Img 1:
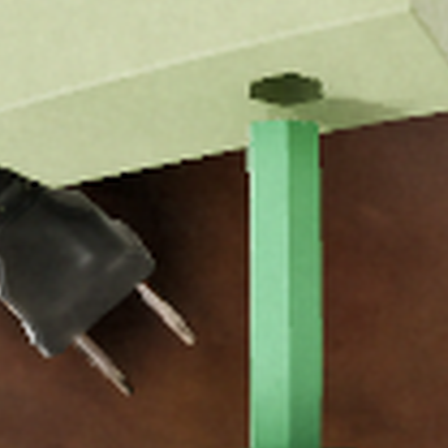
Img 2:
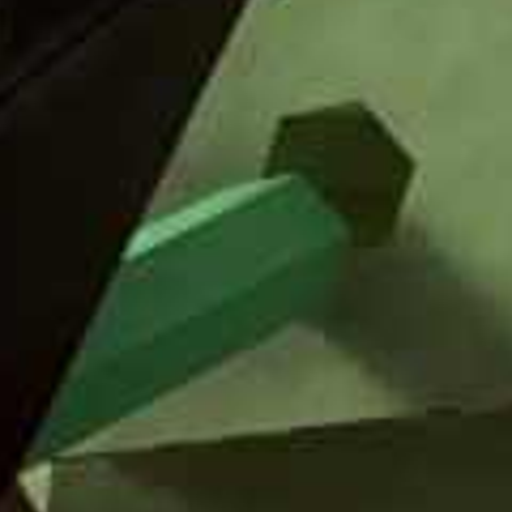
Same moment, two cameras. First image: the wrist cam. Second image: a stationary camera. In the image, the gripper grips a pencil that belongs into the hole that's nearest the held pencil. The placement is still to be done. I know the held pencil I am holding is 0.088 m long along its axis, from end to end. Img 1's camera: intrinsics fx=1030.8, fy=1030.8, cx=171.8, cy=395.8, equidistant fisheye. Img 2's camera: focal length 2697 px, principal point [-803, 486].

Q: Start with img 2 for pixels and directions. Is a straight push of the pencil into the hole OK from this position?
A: No. Tilt the pencil's tail end 13 degrees up in the image and 6 degrees closer to the camera, pivoting on its leading end. Shift the pencil 2.9 mm up in the image and 1.6 mm closer to the camera. Then slide it straight in.
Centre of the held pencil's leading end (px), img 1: [282, 124]
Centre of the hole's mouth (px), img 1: [287, 90]
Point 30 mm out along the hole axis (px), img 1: [298, 385]
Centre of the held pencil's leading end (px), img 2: [285, 241]
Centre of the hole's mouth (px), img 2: [333, 179]
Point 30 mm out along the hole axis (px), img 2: [18, 206]
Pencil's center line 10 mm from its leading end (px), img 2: [175, 298]
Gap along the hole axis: 2.4 mm
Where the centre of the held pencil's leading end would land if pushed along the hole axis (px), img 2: [307, 238]
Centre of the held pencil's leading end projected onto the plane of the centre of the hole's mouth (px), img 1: [281, 103]
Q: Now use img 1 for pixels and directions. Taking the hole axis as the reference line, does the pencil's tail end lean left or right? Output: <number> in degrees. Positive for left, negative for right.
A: +1
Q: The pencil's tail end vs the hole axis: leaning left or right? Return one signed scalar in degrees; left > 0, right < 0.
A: +1
